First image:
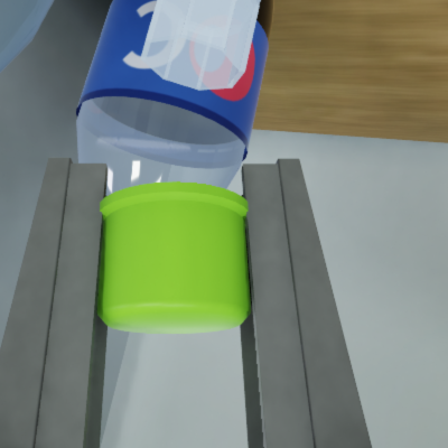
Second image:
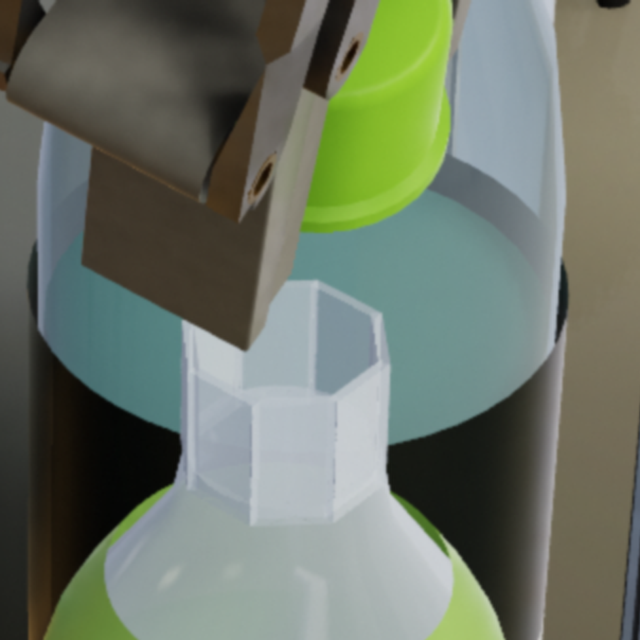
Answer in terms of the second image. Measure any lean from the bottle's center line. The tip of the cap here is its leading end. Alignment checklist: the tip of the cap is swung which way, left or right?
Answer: left

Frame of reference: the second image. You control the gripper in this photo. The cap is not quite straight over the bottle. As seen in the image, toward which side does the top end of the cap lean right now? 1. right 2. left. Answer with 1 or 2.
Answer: 1

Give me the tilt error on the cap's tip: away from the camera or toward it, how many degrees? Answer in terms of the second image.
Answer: Away from the camera, 17°

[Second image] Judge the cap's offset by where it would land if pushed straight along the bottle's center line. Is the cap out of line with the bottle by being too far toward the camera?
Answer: Yes

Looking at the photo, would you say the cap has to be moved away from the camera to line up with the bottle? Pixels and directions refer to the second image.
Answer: Yes

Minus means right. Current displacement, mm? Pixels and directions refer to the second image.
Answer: -2.0 mm

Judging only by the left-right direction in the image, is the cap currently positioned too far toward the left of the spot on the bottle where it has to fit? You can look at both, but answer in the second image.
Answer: No

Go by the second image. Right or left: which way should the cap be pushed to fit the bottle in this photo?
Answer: It should be pushed to the left.
